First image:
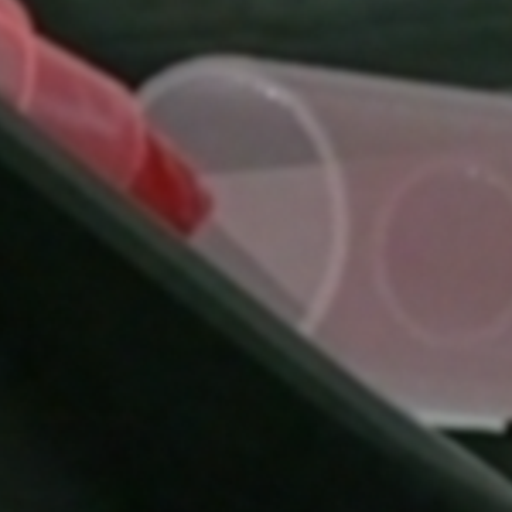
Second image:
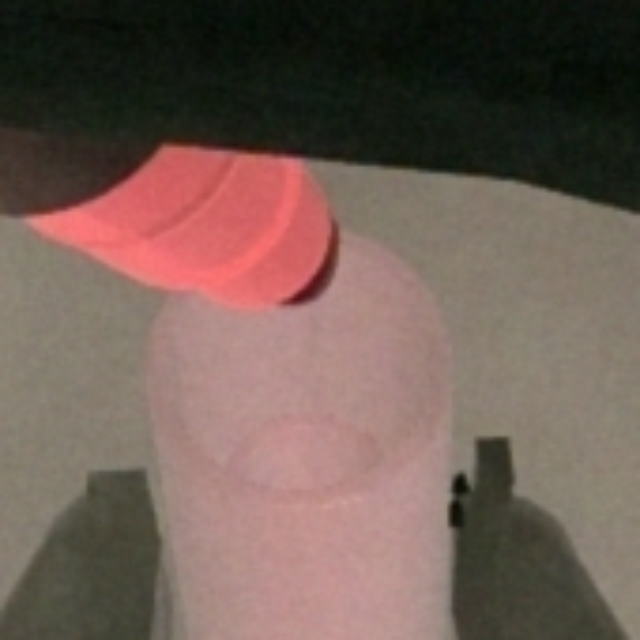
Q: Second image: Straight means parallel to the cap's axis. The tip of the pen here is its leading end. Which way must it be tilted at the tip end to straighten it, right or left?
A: left

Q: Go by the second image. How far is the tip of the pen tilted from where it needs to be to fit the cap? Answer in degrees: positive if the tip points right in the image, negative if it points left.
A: +17°

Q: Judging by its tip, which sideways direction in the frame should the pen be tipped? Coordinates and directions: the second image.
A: Left

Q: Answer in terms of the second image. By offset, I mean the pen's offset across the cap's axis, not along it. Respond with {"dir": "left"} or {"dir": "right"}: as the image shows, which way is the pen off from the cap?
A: {"dir": "right"}

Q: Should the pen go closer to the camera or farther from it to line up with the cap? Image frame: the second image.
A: Closer

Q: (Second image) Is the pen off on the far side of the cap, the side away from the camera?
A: Yes

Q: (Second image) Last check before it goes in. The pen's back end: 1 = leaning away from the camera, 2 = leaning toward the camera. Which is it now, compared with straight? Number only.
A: 2

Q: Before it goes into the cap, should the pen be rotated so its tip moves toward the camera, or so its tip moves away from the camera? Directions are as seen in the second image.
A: It should be rotated so its tip moves toward the camera.

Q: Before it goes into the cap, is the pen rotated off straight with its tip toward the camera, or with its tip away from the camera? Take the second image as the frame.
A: It's rotated with its tip away from the camera.
